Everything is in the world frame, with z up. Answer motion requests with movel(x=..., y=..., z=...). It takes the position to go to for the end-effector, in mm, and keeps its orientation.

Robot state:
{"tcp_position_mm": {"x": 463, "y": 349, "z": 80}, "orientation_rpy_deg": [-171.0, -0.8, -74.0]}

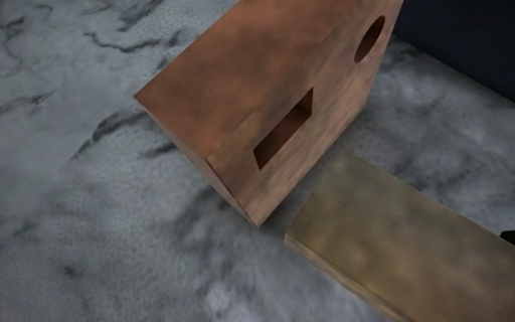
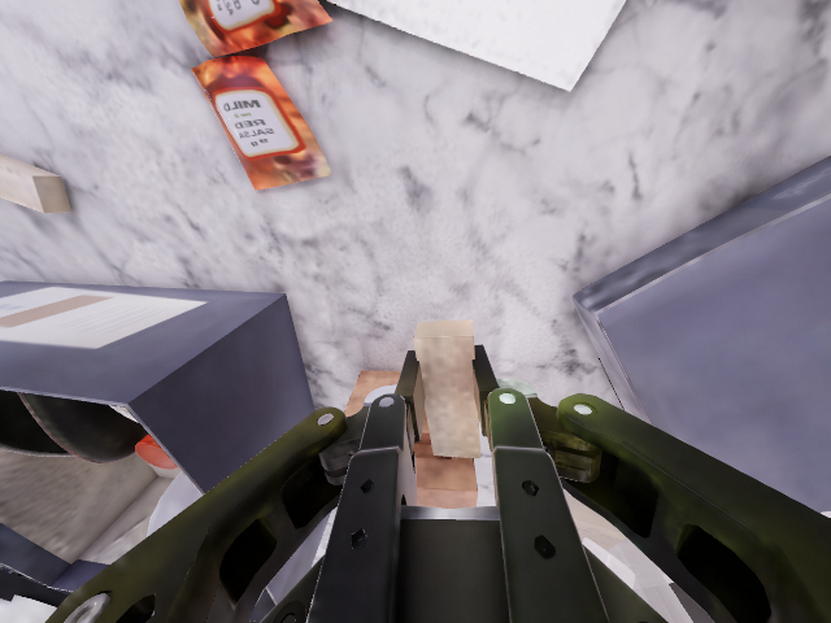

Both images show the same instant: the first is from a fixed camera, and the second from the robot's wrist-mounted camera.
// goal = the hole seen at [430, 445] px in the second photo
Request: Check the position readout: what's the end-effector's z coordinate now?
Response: 80 mm
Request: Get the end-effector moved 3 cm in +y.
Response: movel(x=463, y=379, z=80)
